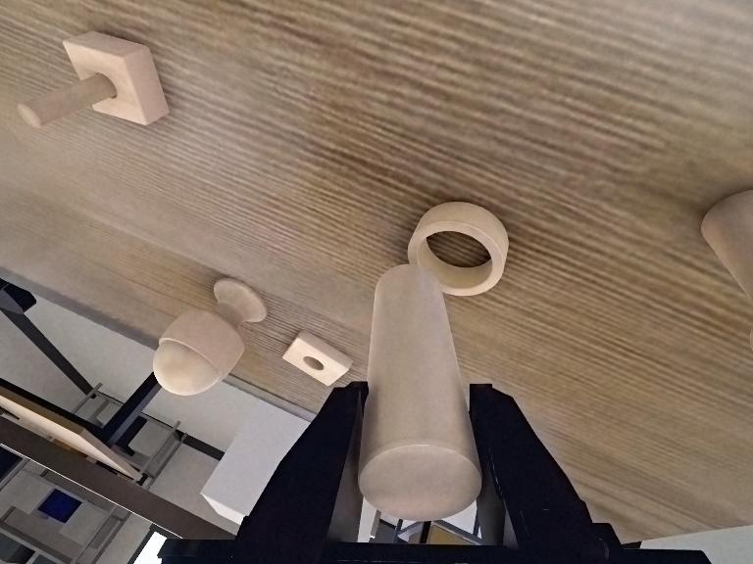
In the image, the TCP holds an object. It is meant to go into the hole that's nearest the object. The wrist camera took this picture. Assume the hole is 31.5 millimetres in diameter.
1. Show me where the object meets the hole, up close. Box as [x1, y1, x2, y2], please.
[290, 100, 670, 480]
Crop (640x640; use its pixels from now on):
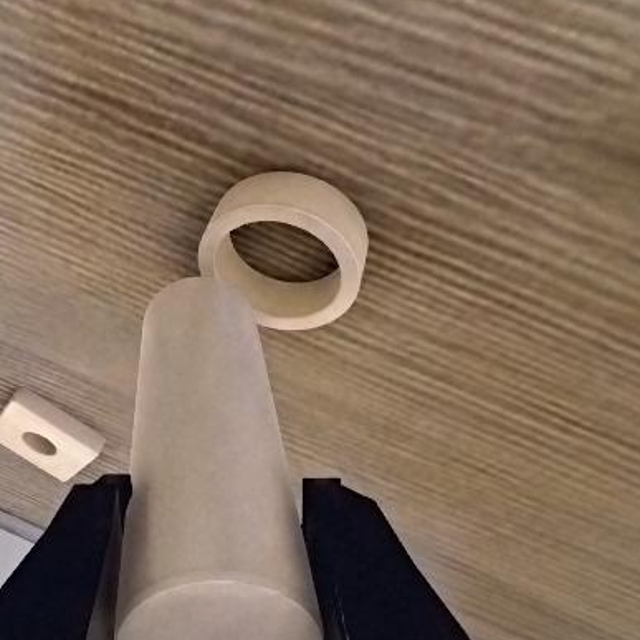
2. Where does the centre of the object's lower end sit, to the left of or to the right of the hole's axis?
left
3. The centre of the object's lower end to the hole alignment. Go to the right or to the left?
right
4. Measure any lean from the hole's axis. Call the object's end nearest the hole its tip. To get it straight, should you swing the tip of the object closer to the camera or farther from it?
closer
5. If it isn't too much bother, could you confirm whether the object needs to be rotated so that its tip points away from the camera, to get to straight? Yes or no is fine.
No
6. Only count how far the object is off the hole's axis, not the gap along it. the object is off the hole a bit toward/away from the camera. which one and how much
away, 16.7 mm
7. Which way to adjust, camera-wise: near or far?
Near.
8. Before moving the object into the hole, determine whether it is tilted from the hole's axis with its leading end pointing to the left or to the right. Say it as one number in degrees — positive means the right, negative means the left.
-14
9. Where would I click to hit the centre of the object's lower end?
x=199, y=326
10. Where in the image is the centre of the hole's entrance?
x=274, y=273
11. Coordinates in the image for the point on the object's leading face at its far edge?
x=187, y=372
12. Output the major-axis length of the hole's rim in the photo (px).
130 px
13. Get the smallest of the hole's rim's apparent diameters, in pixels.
94 px
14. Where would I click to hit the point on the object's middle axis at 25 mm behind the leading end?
x=202, y=381
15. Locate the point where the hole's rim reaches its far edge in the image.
x=257, y=313
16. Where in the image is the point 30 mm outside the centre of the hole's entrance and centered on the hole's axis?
x=244, y=361
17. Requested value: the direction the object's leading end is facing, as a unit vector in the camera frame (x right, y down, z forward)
[0.04, -0.47, 0.88]
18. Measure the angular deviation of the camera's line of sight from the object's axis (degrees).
30°
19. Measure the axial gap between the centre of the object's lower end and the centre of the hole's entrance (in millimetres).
10.9 mm
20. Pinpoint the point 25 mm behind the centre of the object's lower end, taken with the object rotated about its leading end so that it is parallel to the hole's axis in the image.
x=167, y=400
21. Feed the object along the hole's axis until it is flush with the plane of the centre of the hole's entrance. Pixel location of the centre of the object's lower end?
x=211, y=298
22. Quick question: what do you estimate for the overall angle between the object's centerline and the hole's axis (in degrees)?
26°
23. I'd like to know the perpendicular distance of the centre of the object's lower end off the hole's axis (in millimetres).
21.2 mm
